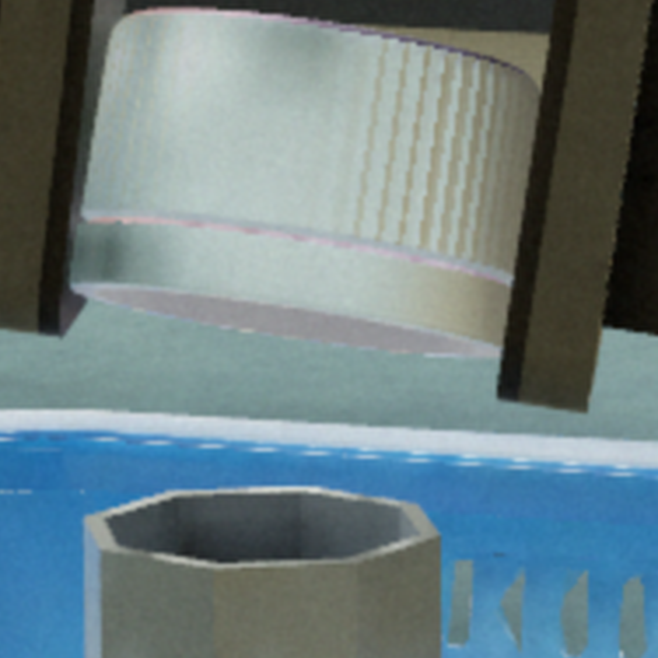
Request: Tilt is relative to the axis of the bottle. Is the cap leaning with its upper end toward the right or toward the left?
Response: Its upper end is leaning toward the right.
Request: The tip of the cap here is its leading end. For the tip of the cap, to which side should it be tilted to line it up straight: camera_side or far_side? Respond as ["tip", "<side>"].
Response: ["tip", "far_side"]
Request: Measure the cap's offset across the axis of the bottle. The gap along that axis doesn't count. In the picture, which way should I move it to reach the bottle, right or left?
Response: left
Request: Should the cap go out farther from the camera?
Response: Yes
